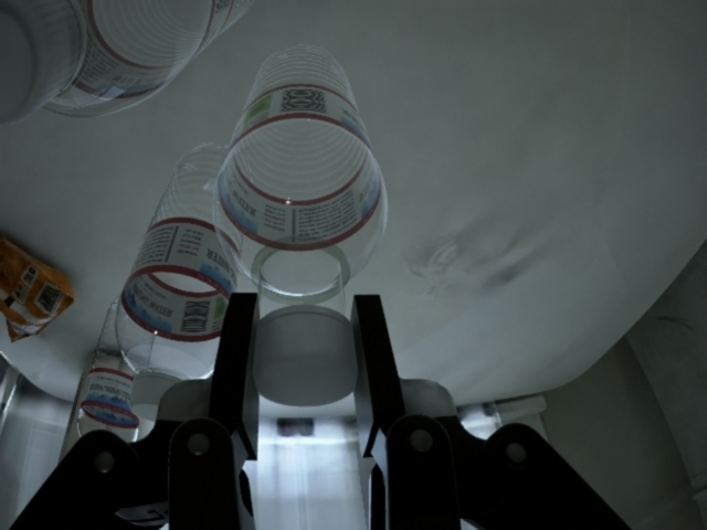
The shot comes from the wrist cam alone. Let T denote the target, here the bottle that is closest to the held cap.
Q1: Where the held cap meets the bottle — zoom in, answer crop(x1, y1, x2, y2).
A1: crop(190, 150, 460, 420)
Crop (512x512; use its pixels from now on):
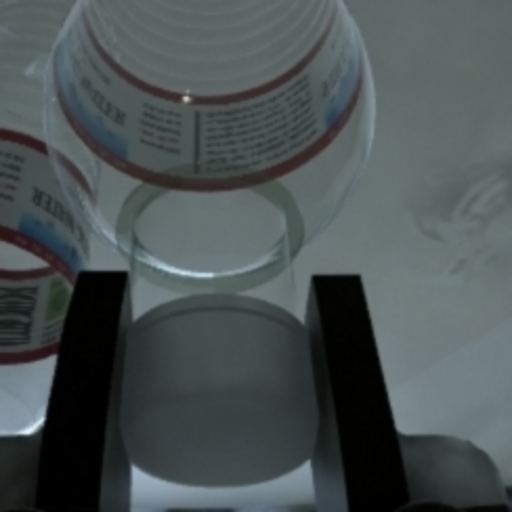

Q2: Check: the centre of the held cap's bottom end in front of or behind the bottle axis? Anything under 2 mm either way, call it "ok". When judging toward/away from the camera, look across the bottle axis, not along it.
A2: behind

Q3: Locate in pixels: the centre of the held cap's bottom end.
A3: (217, 359)

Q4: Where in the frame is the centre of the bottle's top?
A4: (210, 239)

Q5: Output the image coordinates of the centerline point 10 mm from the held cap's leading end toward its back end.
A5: (219, 417)

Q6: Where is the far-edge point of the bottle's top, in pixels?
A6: (212, 298)

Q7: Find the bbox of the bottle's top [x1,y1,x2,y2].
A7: [115, 168, 303, 298]

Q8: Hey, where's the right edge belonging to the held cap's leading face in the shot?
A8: (314, 356)

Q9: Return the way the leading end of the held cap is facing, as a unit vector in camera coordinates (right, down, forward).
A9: [-0.11, -0.65, 0.75]

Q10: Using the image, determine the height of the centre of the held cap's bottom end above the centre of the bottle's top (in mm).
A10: 19.0

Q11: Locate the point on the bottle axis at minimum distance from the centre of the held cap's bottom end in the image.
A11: (213, 339)

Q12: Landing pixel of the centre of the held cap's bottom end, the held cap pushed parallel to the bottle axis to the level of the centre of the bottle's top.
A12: (213, 260)
